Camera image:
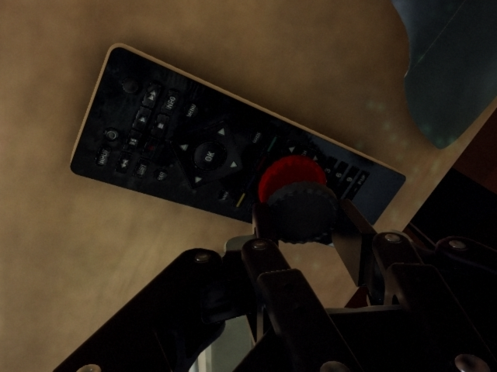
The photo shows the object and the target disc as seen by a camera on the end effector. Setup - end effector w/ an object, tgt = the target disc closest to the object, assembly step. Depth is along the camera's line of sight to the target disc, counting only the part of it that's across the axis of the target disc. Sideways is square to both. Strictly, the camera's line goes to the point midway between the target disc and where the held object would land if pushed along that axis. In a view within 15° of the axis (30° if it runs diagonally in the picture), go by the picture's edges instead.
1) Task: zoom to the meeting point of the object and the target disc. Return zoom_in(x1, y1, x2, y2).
zoom_in(220, 130, 360, 270)
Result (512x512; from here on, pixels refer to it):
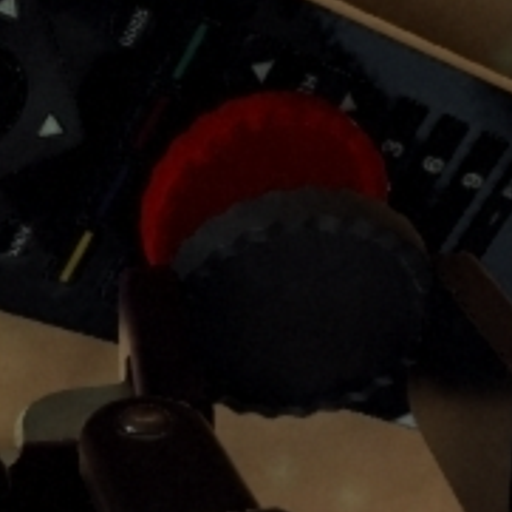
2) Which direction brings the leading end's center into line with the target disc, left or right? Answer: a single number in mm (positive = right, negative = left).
3
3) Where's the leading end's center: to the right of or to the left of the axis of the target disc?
left
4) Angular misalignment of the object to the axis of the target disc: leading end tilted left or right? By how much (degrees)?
right, 16 degrees
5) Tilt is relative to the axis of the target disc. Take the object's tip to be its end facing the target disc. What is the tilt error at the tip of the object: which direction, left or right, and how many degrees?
Right, 16°
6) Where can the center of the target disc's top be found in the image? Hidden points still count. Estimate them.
(274, 224)
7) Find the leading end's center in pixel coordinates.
(293, 289)
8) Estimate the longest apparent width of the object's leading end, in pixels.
273 px
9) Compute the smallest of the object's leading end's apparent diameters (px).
196 px
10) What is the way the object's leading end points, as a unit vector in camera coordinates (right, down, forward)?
[-0.06, -0.63, 0.77]
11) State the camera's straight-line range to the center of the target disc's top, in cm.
18.1 cm
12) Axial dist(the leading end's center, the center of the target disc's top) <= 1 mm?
no
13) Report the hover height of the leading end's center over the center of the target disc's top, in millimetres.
14 mm
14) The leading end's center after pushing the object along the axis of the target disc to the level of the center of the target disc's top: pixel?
(252, 232)
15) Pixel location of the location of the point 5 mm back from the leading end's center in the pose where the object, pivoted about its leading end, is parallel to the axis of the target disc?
(310, 312)
